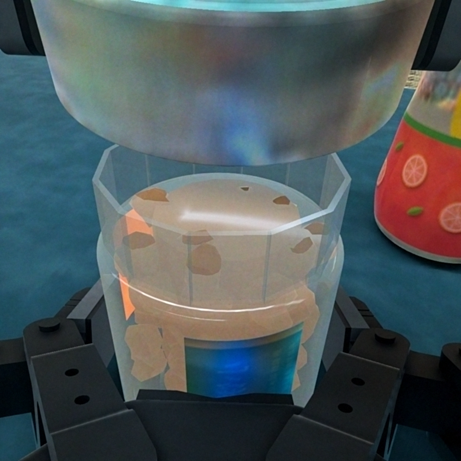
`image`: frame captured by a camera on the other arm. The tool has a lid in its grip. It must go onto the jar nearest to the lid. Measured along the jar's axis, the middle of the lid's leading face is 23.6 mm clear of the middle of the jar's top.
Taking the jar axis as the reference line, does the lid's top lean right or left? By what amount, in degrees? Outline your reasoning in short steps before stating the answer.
Leading end at (229, 66)
10 mm back along its center line: (231, 14)
If it were straight, that would be at (231, 11)
The difference has a component of 0.1 px left
At about 5.3 px/mm, that's 0.1 / 5.3 = 0.0 mm
Its top leans asin(0.0 / 10) = 0° that way
So: 0°
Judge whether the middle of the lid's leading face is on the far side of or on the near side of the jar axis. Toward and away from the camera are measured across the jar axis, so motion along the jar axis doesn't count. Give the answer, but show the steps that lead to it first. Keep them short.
Leading end at (229, 66), jar at (223, 162)
Gap along the axis ≈ 23.6 mm
Pushed straight on, it lands at (225, 170)
Its miss has a component of 7.7 px to the near side
Scale that way ≈ 1.88 px/mm
Offset = 7.7 / 1.88 = 4.1 mm
So: Near side
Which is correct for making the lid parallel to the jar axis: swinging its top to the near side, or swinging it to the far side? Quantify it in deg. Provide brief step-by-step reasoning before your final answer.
If it were straight, the lid would be seen about 76° from end-on
It's seen about 65° from end-on
Its top leans 76 - 65 = 11° to the near side, so its leading end points to the far side
So: Far side, 11°
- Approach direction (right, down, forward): [-0.04, 0.82, 0.57]
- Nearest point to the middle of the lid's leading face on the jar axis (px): (226, 61)
